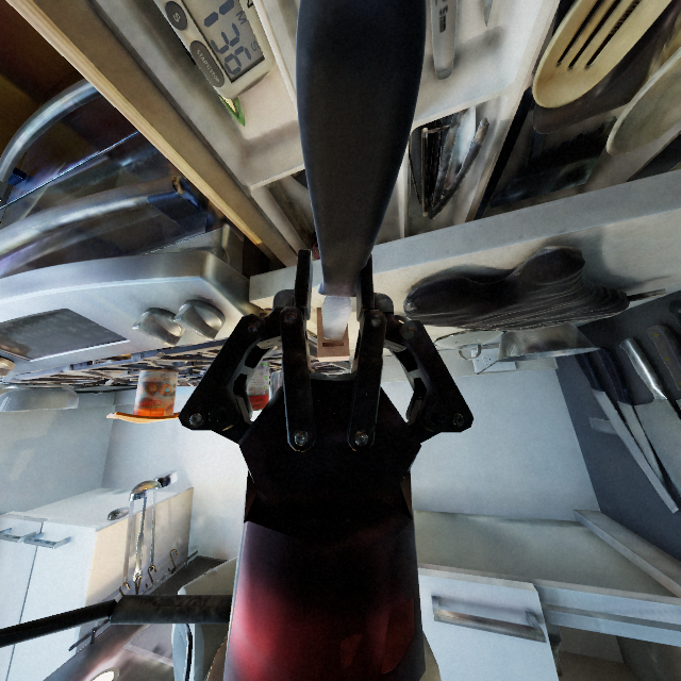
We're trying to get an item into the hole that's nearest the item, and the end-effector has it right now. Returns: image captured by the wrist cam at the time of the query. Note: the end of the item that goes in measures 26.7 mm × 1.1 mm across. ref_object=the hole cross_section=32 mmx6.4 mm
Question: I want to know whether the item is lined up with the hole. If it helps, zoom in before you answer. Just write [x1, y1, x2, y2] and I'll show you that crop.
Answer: [290, 300, 400, 410]
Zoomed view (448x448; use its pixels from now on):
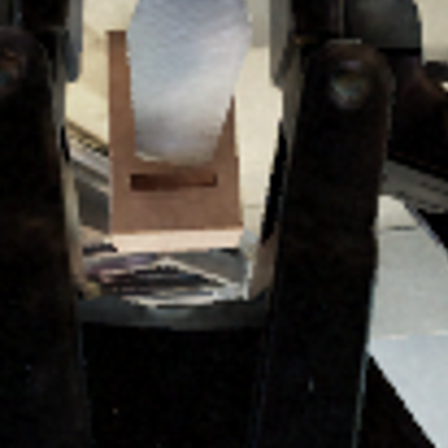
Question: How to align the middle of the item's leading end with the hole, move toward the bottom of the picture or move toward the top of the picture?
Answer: Down
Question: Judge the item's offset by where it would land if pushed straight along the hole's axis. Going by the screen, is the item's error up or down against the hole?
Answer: The error is up on the screen.
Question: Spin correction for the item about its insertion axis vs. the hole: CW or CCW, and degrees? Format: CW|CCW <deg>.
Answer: CCW 5
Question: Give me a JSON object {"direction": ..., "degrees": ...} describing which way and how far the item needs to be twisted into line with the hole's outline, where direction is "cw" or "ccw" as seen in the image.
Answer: {"direction": "ccw", "degrees": 5}
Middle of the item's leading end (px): [174, 161]
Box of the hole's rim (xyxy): [129, 170, 217, 191]
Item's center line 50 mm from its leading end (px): [177, 122]
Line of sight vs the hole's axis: 14 degrees
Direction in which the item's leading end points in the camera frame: [-0.05, 0.24, 0.97]
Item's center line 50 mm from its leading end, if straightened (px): [175, 120]
